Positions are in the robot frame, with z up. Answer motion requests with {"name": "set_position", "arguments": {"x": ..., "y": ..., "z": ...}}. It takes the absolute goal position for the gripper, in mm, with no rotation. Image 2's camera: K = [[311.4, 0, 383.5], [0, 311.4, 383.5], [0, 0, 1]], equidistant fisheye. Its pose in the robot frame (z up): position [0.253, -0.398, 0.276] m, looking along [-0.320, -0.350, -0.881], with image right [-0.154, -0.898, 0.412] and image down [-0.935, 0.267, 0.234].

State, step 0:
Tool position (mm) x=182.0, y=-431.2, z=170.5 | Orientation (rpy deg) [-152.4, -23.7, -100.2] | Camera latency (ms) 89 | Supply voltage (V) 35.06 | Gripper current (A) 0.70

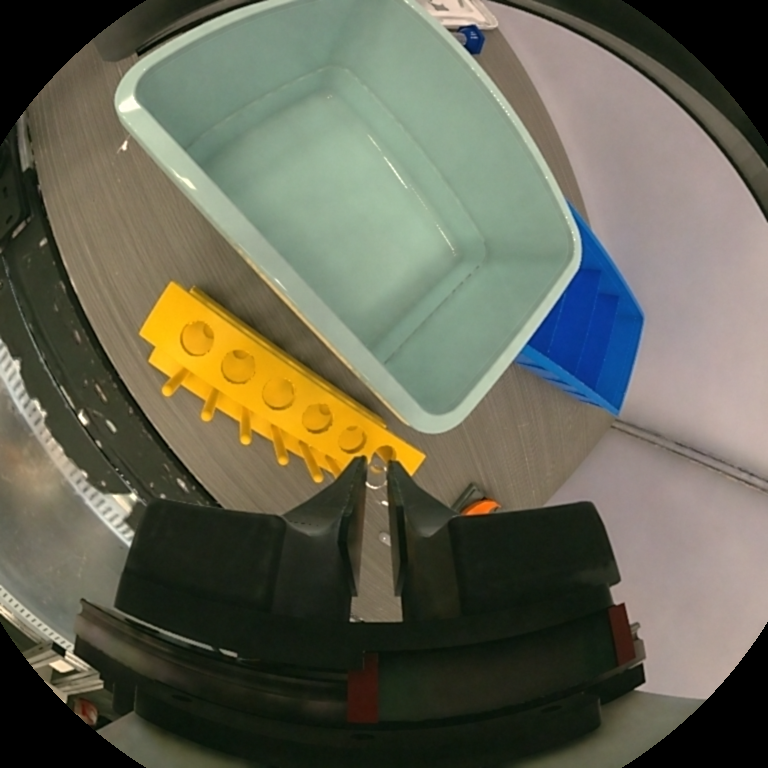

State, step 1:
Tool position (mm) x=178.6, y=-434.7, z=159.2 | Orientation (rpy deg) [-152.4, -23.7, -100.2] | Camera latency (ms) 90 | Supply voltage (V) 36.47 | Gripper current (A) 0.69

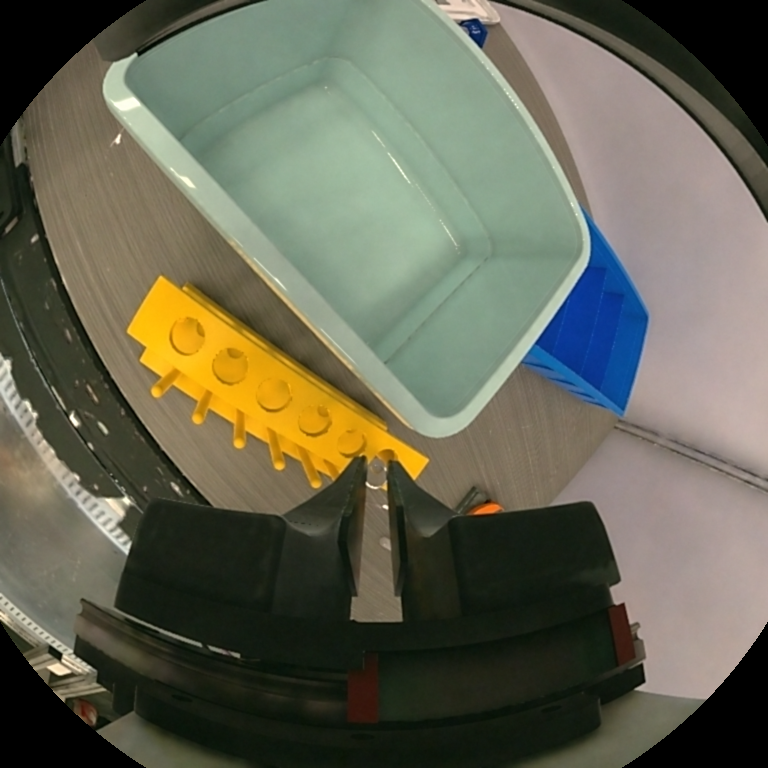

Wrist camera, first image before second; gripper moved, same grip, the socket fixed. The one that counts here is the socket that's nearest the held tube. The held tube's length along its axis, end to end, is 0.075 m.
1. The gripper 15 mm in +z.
{"name": "set_position", "arguments": {"x": 178.6, "y": -434.7, "z": 174.2}}

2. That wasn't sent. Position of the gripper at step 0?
x=182.0, y=-431.2, z=170.5

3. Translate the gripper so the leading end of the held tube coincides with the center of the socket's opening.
{"name": "set_position", "arguments": {"x": 174.0, "y": -443.9, "z": 151.9}}

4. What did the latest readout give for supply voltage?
36.47 V
